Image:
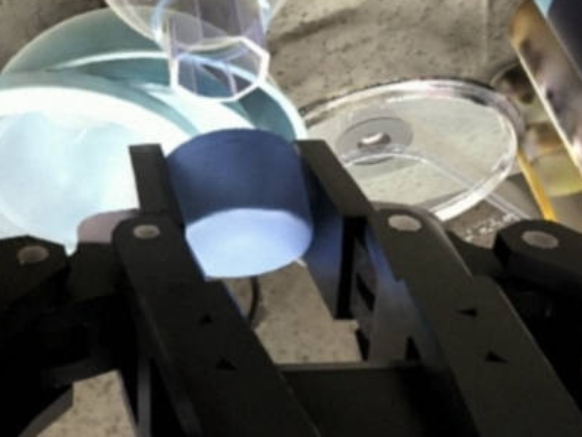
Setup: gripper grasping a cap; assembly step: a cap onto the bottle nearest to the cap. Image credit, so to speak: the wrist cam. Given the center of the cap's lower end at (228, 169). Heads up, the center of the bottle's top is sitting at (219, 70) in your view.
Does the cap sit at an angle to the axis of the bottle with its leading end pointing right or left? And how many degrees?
0°
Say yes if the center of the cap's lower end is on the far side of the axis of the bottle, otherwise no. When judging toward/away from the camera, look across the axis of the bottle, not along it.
No
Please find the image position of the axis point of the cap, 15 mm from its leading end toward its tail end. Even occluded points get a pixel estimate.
(238, 230)
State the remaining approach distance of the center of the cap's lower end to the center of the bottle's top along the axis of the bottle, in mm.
30.4 mm
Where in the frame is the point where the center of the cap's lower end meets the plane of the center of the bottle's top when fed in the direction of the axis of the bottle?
(211, 67)
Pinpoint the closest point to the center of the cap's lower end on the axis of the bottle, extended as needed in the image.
(237, 172)
